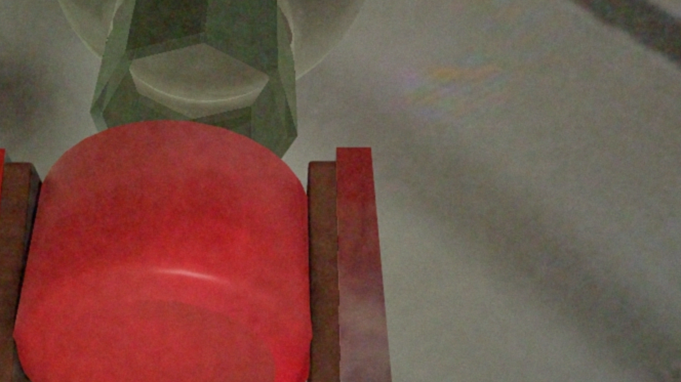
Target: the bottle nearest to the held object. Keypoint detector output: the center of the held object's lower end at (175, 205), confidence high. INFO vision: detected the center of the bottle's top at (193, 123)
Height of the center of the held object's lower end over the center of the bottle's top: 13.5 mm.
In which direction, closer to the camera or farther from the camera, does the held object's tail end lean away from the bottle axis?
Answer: Farther
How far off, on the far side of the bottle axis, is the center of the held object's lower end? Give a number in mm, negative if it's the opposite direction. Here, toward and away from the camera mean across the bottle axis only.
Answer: 3.0
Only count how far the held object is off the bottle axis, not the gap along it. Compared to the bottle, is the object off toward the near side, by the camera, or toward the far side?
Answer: Toward the far side, 3.0 mm.
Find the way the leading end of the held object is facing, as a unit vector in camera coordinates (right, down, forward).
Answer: [0.04, -0.72, 0.69]
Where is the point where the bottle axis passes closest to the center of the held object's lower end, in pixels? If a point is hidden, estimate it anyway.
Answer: (188, 185)
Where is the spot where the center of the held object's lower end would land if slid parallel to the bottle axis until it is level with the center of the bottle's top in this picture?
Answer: (182, 143)
